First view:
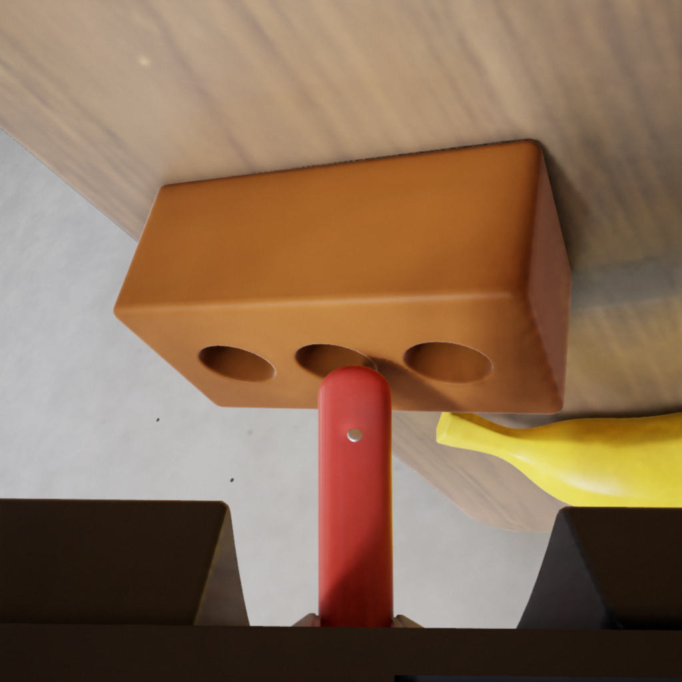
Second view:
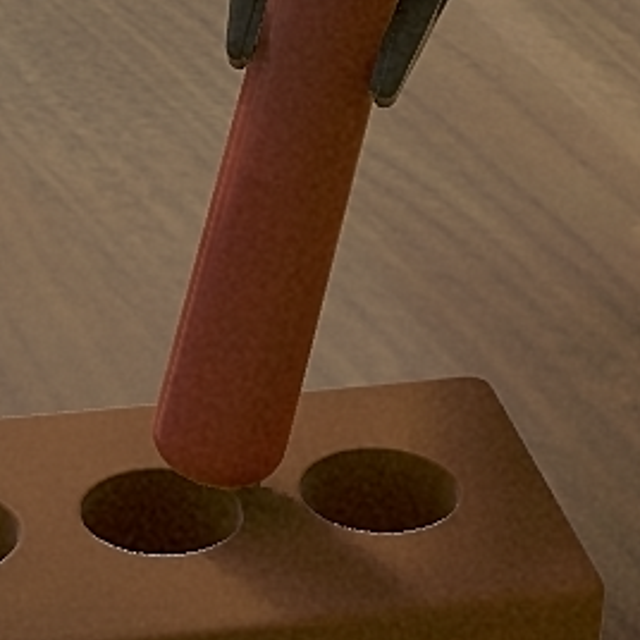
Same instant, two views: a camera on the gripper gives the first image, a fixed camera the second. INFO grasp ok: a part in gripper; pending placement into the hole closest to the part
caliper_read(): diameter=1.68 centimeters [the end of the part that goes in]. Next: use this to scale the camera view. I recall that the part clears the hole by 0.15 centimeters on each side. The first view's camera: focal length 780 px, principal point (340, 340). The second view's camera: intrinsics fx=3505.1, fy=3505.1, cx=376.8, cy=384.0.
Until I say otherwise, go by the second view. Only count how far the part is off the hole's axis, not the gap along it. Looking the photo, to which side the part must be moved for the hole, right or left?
Left
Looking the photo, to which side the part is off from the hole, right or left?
Right
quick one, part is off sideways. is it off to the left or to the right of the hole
to the right
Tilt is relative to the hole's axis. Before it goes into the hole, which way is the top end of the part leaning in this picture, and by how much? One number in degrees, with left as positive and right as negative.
-10°
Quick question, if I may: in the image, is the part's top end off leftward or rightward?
It is off 10° rightward.
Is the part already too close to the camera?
No
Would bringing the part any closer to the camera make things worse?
No
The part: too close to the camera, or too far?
Too far
